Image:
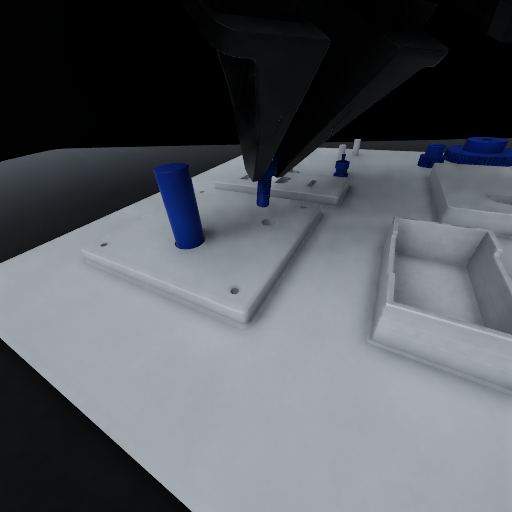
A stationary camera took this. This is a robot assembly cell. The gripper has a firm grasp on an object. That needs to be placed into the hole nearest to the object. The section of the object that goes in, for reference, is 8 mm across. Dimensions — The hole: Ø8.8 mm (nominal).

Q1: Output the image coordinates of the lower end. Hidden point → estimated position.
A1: [262, 204]
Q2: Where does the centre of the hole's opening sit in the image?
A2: [268, 221]
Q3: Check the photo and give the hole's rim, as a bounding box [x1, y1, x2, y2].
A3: [261, 218, 275, 225]
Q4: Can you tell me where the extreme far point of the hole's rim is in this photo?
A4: [268, 218]
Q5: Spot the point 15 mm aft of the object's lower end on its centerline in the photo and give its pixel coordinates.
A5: [264, 181]
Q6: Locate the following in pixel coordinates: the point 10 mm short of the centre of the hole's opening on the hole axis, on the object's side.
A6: [268, 207]
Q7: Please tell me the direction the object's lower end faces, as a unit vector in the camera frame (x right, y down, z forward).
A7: [-0.06, 0.73, 0.68]
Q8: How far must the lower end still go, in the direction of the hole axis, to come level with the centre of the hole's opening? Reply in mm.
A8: 10.0 mm
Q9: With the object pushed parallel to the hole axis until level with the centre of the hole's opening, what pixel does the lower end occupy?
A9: [263, 218]
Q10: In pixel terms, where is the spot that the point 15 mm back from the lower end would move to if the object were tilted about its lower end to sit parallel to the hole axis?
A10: [261, 180]
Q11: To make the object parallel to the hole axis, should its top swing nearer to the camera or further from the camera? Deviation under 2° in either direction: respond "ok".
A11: further
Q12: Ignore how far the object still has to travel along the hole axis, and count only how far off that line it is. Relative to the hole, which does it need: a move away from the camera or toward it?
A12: toward
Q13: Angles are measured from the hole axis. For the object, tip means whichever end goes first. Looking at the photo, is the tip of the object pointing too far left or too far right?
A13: It's pointing too far left.
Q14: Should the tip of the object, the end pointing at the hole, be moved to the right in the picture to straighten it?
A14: Yes
